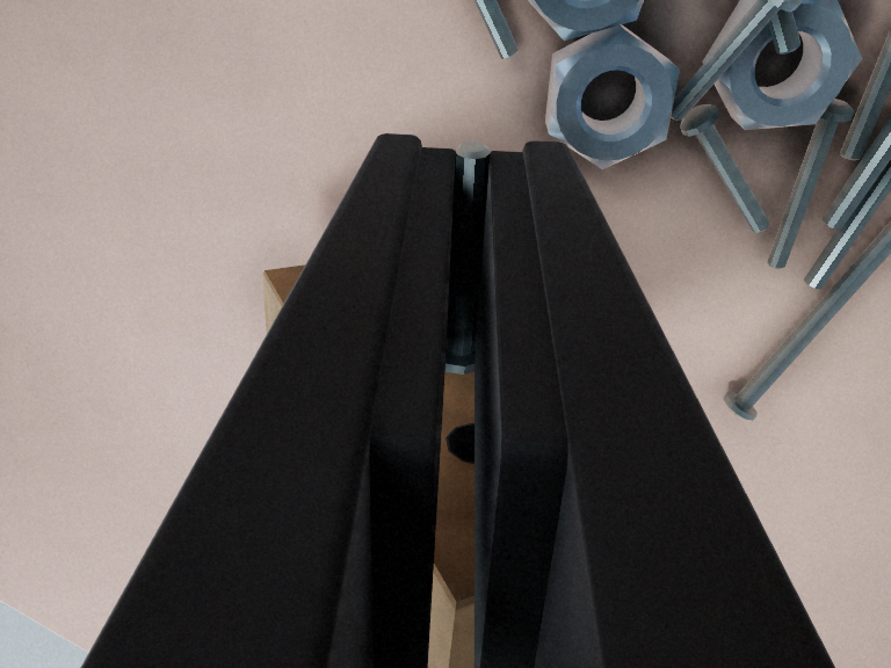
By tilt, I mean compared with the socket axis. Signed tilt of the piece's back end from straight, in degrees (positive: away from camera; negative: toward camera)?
-8.0°

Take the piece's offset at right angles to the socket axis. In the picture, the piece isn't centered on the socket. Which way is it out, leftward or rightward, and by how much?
Leftward, 3 mm

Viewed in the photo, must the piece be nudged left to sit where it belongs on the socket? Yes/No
No

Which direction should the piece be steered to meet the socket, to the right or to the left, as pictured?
It should be steered to the right.

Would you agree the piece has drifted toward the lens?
Yes

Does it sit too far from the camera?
No.
